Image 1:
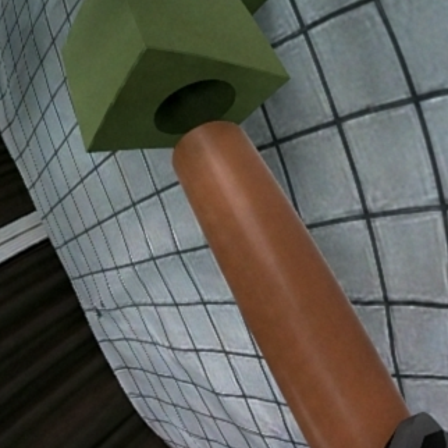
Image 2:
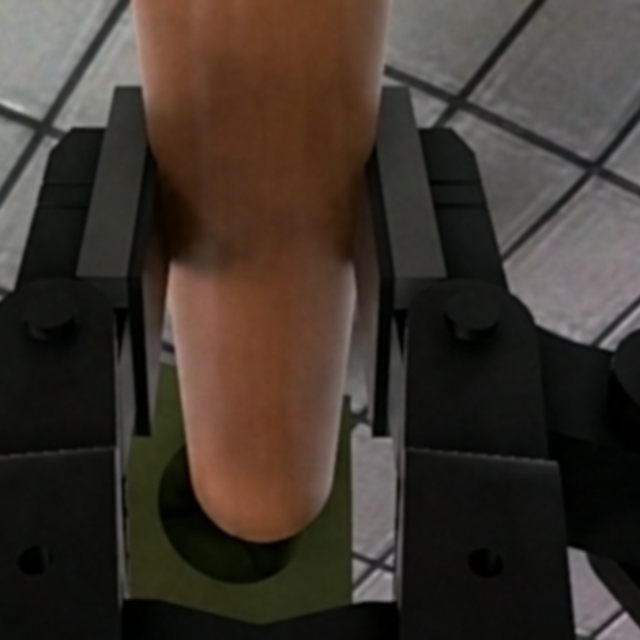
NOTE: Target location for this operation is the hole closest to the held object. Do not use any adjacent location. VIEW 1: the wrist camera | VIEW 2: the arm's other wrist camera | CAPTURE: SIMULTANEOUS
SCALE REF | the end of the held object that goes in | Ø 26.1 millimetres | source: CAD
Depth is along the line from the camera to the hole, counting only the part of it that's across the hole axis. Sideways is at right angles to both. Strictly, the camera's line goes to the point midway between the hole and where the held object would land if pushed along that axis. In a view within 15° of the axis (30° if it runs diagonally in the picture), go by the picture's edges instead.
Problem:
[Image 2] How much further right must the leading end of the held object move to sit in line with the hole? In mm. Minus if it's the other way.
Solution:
-1.6

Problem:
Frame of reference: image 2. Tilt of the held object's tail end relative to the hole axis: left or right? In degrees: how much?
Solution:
9° left

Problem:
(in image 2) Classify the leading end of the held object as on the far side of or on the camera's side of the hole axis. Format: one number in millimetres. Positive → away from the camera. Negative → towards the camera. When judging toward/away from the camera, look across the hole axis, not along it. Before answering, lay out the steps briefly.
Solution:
Image 2: leading end at [261, 469], hole at [233, 504]
Image 1: leading end at [208, 150], hole at [195, 108]
Let g be the gap along the axis, d the offset away from image 2's camera, and s the offset to the right in image 2
s ≈ 1.6 mm
In image 2 it looks 7.9 mm out along the axis: 0.47 g + 0.88 d - 0.01 s = 7.9
In image 1 it looks 14.7 mm out along the axis: 0.83 g + 0.52 d + 0.18 s = 14.7
Solving: g = 17.6 mm, d = -0.4 mm
Final answer: -0.4

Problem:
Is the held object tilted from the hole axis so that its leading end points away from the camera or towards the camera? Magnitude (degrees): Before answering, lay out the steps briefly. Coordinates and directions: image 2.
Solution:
Leading end at [261, 469]
50 mm back along its center line: [263, 364]
If it were straight, that would be at [338, 326]
The difference has a component of 63.8 px towards the camera
At about 5.38 px/mm, that's 63.8 / 5.38 = 11.9 mm
Its tail end leans asin(11.9 / 50) = 14° that way, so its leading end points away from the camera
Final answer: 14° away
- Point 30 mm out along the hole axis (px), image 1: [227, 179]
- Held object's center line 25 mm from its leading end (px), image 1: [238, 205]
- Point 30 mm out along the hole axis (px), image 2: [272, 430]
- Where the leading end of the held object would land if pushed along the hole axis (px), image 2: [239, 510]
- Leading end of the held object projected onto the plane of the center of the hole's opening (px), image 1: [191, 110]
